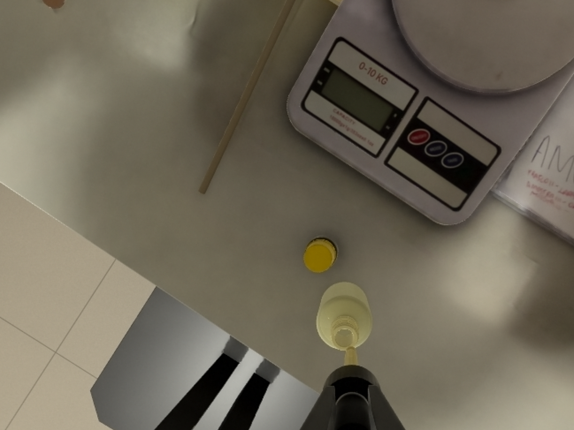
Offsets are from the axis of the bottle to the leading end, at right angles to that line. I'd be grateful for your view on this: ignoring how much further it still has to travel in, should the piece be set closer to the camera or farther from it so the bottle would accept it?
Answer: closer
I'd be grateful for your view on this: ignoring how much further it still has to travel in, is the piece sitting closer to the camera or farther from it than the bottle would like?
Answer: farther
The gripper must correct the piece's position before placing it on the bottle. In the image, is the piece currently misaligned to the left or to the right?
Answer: To the right
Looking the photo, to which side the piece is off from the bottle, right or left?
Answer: Right
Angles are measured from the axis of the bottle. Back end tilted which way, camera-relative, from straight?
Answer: Toward the camera.
